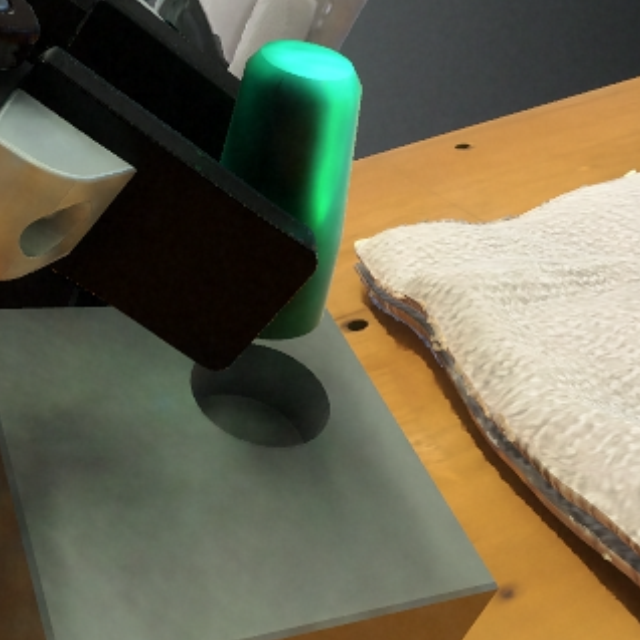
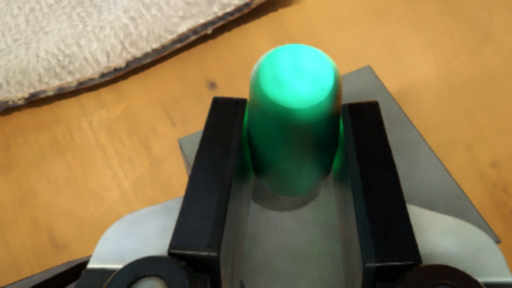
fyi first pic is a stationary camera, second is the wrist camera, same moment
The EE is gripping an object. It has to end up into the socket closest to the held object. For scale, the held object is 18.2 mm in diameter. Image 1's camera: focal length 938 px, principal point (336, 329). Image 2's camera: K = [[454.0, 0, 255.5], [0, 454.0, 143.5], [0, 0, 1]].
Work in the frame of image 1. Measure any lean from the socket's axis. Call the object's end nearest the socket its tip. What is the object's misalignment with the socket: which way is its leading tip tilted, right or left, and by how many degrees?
Right, 6 degrees

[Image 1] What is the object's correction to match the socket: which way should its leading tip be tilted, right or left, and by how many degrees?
Left, 6 degrees
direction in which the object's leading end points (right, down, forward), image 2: [0.01, 0.40, 0.92]
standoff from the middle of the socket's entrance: 17 mm
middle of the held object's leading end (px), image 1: (260, 299)
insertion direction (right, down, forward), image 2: [-0.01, 0.49, 0.87]
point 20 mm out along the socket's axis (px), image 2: (287, 131)
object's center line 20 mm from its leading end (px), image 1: (288, 170)
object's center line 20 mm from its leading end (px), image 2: (298, 115)
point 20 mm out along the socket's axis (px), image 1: (301, 289)
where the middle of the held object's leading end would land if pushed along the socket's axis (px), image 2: (286, 189)
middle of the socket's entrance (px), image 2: (282, 171)

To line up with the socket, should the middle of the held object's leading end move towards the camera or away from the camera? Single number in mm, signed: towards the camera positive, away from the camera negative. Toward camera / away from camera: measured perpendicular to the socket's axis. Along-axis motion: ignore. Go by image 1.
-2
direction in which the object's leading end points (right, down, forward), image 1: [-0.22, 0.78, 0.58]
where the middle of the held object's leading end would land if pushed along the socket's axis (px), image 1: (229, 388)
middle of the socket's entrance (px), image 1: (261, 392)
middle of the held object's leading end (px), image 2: (291, 157)

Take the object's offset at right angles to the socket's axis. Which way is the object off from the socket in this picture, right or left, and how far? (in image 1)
Left, 5 mm
